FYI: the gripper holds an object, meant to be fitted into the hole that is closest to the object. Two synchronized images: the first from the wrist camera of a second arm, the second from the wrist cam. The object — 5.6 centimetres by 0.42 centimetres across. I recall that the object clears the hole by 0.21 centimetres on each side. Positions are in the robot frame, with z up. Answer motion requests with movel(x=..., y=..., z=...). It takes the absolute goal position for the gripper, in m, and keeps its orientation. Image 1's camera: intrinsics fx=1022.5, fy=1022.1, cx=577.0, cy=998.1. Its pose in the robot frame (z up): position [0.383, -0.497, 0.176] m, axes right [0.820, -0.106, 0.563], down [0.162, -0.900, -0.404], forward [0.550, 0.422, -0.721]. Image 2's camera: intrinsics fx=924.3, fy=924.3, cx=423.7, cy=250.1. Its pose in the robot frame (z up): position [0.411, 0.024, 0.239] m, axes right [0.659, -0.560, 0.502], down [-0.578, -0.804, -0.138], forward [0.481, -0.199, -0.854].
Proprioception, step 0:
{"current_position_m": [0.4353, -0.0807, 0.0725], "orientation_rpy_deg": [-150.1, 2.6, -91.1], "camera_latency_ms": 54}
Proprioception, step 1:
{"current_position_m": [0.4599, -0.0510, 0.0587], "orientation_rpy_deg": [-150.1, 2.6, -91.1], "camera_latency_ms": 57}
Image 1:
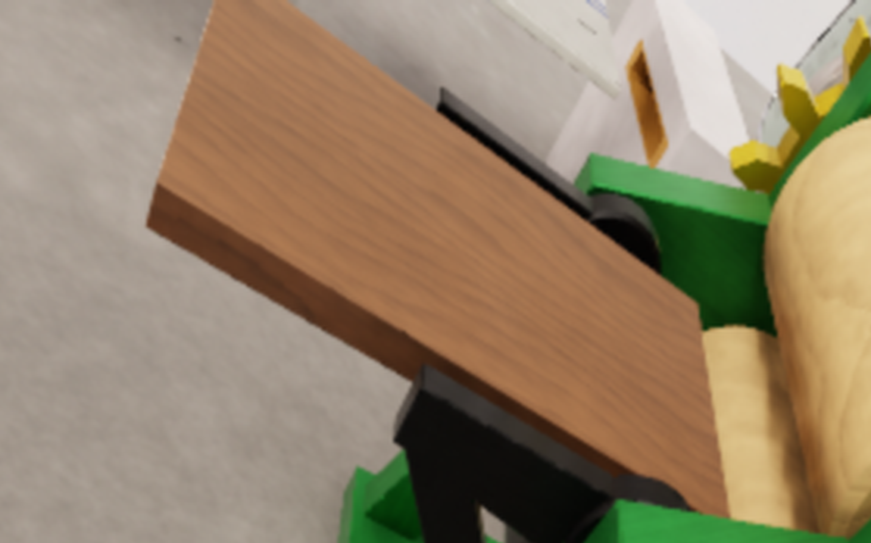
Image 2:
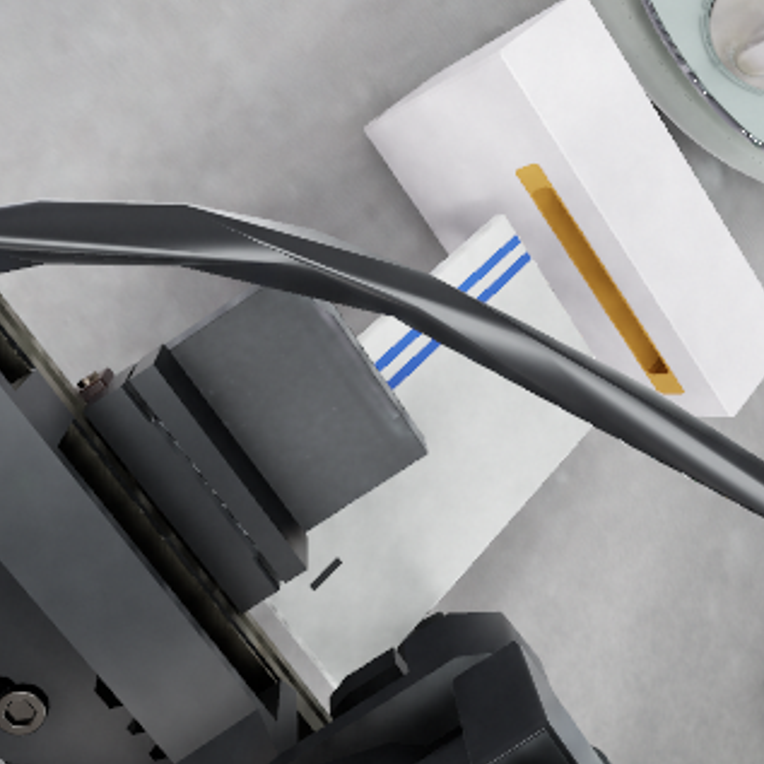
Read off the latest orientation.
[-150.1, 2.6, -91.1]

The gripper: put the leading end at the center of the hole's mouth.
movel(x=0.4777, y=-0.0566, z=0.0545)

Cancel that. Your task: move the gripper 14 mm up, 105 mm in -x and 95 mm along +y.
movel(x=0.3549, y=0.0440, z=0.0727)
